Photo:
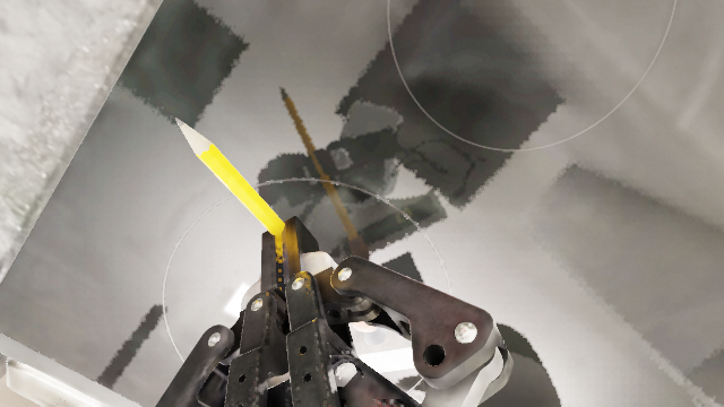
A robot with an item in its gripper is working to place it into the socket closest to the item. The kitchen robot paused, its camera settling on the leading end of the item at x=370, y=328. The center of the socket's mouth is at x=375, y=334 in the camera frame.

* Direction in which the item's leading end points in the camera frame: [0.43, 0.64, 0.64]
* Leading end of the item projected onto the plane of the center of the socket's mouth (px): x=373, y=331
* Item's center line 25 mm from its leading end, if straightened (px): x=353, y=314

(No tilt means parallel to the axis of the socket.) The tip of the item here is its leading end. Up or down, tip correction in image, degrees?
Up 8°

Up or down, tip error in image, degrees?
Down 8°

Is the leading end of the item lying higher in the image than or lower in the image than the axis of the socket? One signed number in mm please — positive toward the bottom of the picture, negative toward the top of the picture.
-2.3

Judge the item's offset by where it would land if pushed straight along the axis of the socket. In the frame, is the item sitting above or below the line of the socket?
Above

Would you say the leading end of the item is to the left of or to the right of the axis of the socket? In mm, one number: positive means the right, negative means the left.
-1.0

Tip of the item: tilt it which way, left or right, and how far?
3° to the left

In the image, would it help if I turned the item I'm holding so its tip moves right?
No
